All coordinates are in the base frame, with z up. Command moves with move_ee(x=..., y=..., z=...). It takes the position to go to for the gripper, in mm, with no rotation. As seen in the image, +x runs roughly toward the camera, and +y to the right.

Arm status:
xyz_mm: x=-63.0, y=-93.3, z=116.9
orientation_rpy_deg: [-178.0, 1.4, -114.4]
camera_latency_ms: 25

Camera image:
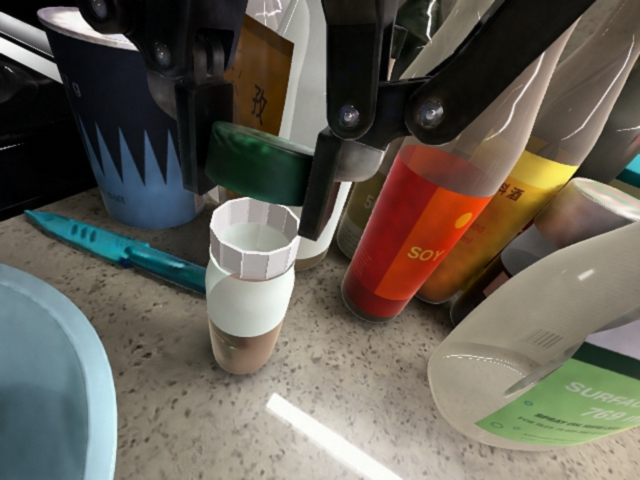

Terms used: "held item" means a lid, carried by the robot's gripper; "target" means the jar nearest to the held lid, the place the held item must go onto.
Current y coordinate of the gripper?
-93.3
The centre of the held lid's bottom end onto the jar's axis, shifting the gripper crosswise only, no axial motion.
move_ee(x=-59.3, y=-93.6, z=116.9)
